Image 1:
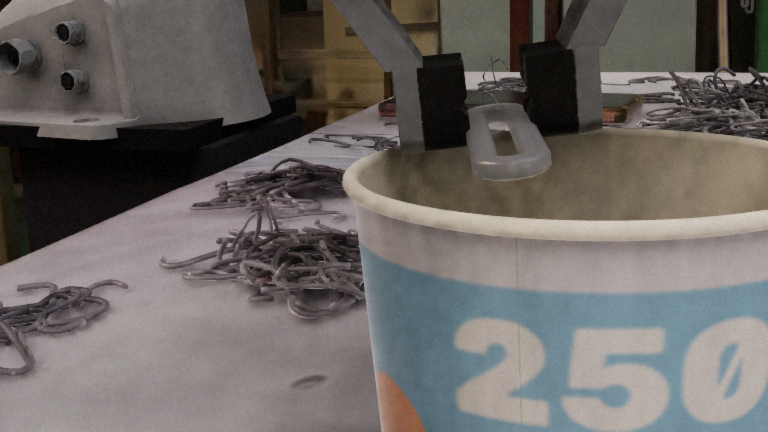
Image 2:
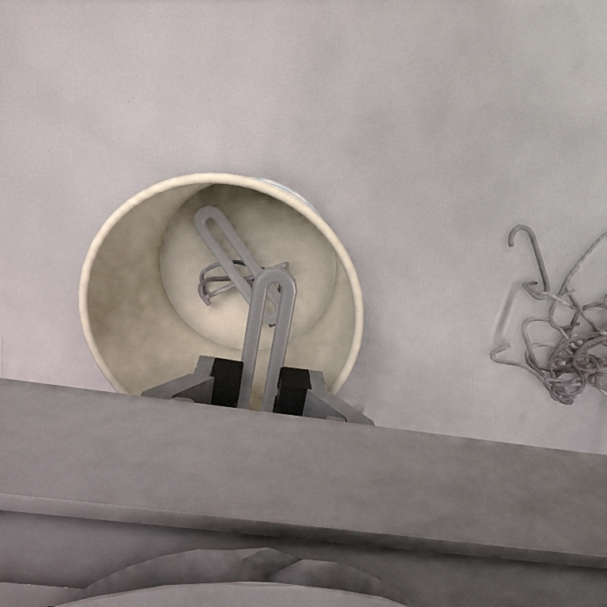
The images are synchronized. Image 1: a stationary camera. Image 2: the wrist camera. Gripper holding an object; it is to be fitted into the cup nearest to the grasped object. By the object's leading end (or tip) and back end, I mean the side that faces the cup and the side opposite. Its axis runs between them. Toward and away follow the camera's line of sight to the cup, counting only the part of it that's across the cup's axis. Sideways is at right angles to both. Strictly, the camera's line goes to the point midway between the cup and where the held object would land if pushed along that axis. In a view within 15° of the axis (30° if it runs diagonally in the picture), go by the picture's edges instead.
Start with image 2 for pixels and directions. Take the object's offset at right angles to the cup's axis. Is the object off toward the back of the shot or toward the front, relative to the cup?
Toward the back
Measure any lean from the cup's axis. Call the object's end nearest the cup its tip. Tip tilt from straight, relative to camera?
2.9° away from the camera.
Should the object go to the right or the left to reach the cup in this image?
The left
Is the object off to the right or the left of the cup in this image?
The right
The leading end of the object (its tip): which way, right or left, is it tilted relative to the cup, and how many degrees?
Left, 4.8°
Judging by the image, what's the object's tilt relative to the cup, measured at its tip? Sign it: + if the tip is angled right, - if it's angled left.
-4.8°
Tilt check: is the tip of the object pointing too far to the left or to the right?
left
